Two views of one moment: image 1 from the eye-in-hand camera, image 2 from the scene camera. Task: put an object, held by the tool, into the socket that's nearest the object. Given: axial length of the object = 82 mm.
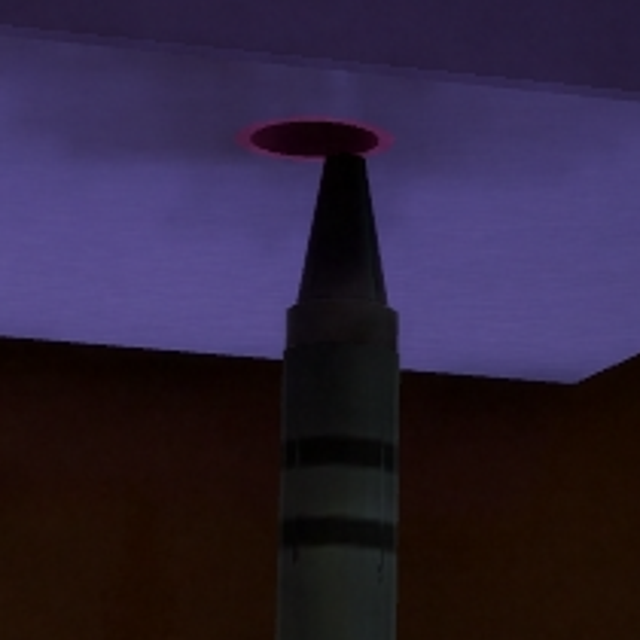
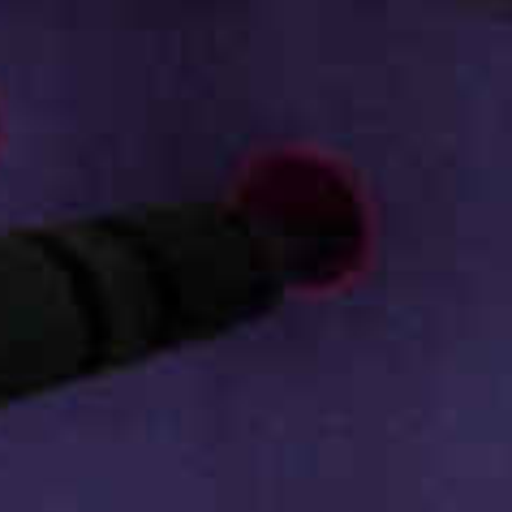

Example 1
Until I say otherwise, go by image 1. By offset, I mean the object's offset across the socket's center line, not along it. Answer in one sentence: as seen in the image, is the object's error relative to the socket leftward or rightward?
Its error is rightward.

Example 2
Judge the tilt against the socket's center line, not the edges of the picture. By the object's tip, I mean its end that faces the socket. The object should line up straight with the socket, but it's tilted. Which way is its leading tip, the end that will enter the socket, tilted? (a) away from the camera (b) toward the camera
a

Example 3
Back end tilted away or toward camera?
toward

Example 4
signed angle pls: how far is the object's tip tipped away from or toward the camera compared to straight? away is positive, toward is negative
+5°

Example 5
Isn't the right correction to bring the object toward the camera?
Yes
